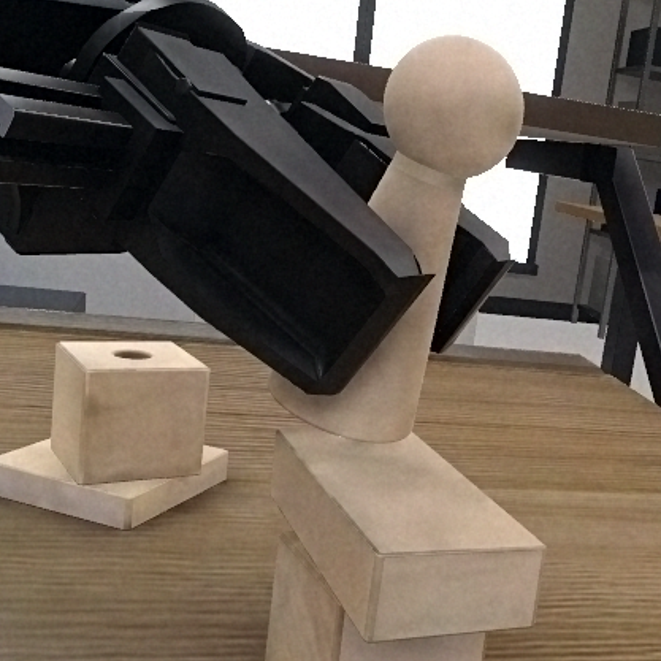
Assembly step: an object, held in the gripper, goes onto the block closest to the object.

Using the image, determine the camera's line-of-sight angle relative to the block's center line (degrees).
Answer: 70

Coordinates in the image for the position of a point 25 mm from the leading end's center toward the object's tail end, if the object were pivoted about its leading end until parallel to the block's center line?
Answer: (357, 251)

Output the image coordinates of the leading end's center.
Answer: (340, 405)

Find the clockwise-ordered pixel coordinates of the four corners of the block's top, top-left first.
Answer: (273, 426), (407, 426), (550, 545), (379, 557)

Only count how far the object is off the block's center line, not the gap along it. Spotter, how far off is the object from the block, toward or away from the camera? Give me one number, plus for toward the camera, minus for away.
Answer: +10.5 mm

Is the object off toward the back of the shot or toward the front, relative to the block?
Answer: Toward the front

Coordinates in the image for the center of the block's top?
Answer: (396, 479)

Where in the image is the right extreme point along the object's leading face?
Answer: (411, 429)

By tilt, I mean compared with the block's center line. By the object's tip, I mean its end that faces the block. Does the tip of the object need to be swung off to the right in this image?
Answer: Yes.

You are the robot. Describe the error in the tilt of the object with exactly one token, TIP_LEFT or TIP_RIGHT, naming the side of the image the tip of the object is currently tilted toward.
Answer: TIP_LEFT

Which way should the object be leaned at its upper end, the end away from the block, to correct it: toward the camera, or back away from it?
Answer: Back away from it

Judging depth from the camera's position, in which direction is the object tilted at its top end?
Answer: Toward the camera's position

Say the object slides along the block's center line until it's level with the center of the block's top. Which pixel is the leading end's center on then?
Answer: (330, 494)

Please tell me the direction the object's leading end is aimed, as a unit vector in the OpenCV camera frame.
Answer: [-0.38, 0.88, 0.29]
